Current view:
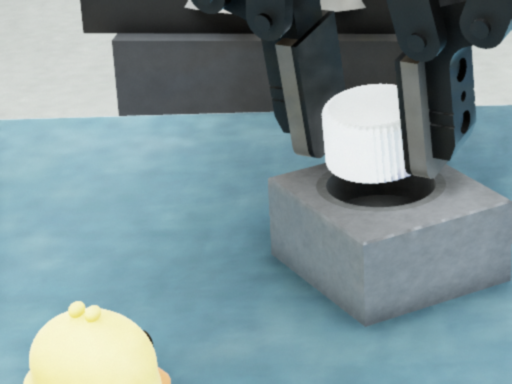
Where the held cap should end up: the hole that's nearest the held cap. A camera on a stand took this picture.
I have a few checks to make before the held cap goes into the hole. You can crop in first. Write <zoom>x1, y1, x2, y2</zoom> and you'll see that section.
<zoom>280, 90, 470, 280</zoom>
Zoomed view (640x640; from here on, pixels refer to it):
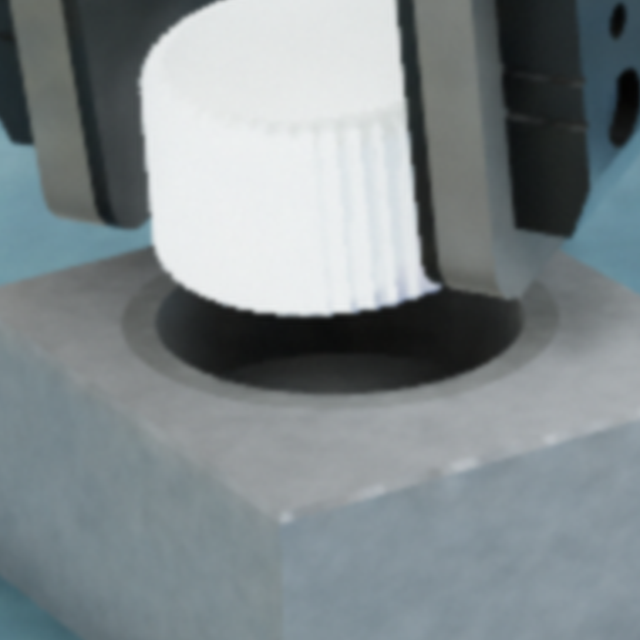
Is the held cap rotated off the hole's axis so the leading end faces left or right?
Right
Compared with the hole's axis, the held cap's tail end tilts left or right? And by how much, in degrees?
Left, 3 degrees
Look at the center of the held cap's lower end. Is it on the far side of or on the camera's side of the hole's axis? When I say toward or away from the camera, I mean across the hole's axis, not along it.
Far side
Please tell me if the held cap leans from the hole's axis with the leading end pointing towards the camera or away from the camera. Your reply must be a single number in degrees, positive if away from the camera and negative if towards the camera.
6
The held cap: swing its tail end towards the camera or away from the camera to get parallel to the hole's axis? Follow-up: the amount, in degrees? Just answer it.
Away, 6 degrees
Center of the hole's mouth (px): (339, 317)
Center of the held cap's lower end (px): (330, 229)
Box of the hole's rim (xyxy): [155, 245, 525, 394]
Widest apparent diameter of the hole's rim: 370 px
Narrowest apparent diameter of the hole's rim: 149 px
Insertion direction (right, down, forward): [0.05, 0.91, 0.41]
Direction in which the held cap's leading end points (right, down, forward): [0.12, 0.86, 0.49]
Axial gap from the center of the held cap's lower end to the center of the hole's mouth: 4.8 mm
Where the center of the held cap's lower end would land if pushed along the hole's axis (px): (331, 281)
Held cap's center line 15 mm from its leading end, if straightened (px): (327, 62)
